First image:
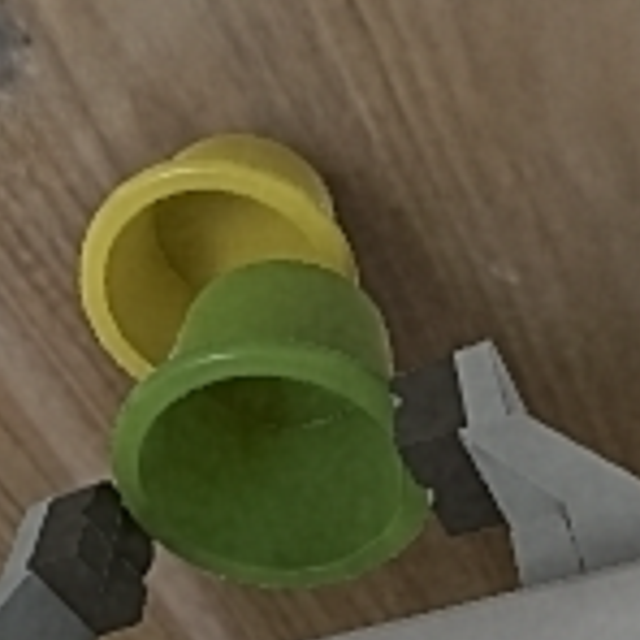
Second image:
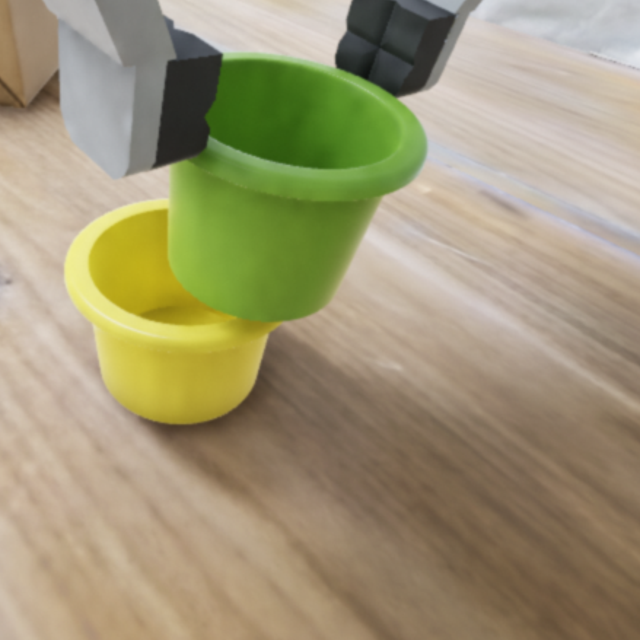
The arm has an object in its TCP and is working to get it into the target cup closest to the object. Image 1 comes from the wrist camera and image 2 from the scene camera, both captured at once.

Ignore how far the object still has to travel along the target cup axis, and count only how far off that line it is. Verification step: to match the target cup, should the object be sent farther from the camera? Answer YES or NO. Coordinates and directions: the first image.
NO
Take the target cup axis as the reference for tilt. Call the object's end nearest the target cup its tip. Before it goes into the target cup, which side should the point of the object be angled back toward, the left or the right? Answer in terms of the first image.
It should be angled back toward the right.
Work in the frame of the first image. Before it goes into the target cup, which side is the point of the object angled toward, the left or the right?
It's angled toward the left.
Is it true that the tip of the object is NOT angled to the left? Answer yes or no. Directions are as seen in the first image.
no
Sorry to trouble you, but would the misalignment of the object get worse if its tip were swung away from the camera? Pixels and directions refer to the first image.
No
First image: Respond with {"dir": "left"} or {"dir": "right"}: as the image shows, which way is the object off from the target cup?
{"dir": "right"}
